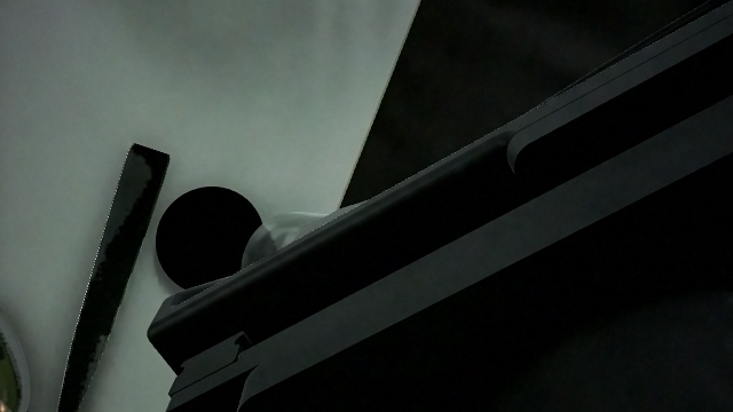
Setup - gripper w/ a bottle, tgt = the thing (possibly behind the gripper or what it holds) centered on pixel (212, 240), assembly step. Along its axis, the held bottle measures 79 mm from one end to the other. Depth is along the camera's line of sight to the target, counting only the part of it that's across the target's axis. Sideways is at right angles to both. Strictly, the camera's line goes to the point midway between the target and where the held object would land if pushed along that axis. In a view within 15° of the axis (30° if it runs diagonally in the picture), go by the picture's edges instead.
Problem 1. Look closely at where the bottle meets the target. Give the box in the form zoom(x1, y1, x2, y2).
zoom(100, 62, 450, 412)
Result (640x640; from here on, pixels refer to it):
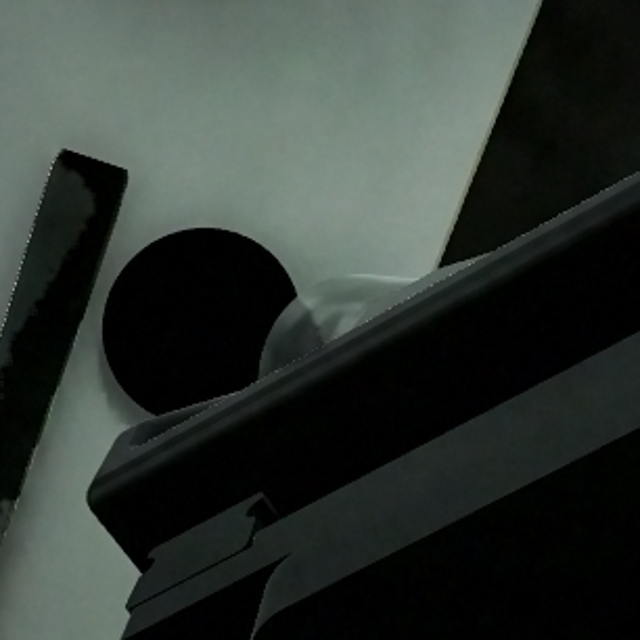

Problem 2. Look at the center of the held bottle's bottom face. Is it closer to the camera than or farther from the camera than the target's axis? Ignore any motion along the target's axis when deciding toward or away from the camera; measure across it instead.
Farther

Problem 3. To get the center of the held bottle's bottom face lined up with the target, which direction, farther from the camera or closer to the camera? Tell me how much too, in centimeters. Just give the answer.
1.95 cm closer

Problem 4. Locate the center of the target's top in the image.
(205, 327)

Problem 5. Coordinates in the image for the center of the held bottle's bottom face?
(356, 376)

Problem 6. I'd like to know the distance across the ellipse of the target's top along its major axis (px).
203

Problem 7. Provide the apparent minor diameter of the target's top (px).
192

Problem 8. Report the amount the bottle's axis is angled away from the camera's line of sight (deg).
24

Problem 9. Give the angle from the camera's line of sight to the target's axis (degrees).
14

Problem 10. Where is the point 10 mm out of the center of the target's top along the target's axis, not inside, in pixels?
(219, 335)

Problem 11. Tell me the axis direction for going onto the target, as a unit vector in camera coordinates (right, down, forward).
[-0.41, -0.09, 0.91]

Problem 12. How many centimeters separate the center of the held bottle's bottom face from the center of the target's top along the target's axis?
Can't tell exactly when looking along the axis: probably 0.90 to 3.30 cm. A side view would help.

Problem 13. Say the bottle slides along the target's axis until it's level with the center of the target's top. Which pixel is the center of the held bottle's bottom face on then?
(317, 356)
